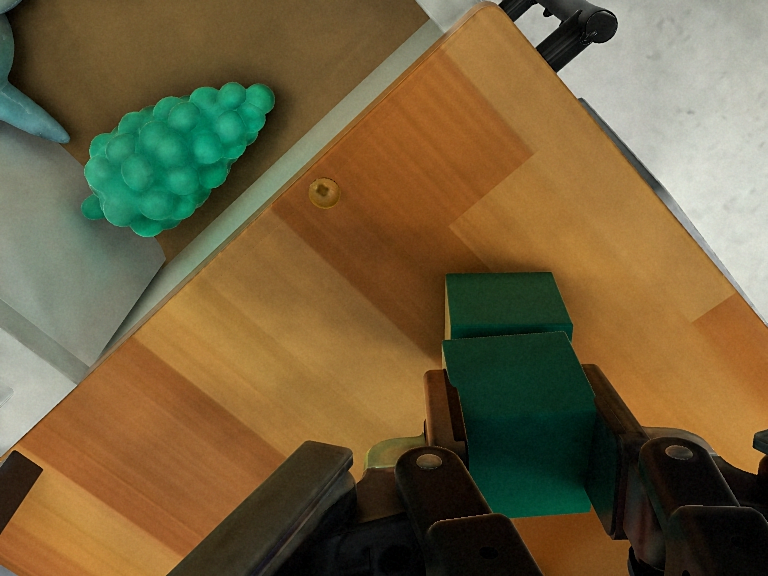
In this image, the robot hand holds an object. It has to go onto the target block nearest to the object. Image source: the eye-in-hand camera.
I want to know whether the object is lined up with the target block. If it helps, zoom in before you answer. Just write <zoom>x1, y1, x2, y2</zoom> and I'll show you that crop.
<zoom>370, 270, 630, 530</zoom>
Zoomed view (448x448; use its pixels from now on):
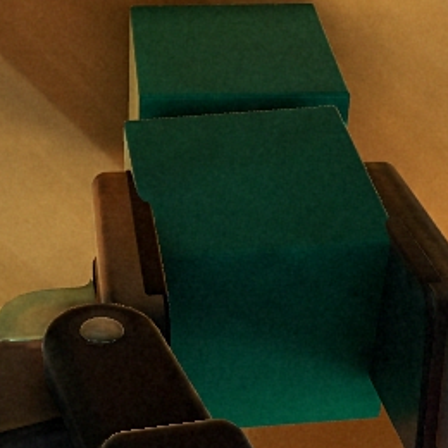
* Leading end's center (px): [227, 197]
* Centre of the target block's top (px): [239, 182]
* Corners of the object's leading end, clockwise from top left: [122, 118], [336, 103], [323, 269], [126, 283]
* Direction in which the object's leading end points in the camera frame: [-0.04, -0.49, 0.87]
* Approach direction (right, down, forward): [0.03, -0.46, 0.89]
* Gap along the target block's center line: 4 mm
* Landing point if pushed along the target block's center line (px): [224, 182]
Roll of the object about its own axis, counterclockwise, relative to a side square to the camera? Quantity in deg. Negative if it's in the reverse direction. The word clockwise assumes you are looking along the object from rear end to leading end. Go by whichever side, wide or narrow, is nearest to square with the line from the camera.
-15
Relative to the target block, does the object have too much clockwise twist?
No.
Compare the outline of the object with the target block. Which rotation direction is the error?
Counterclockwise
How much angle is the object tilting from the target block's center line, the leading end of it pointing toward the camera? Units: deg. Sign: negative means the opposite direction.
3
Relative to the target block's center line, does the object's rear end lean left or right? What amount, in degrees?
Right, 3°
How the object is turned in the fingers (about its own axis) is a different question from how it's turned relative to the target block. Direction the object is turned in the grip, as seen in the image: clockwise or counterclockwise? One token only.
counterclockwise
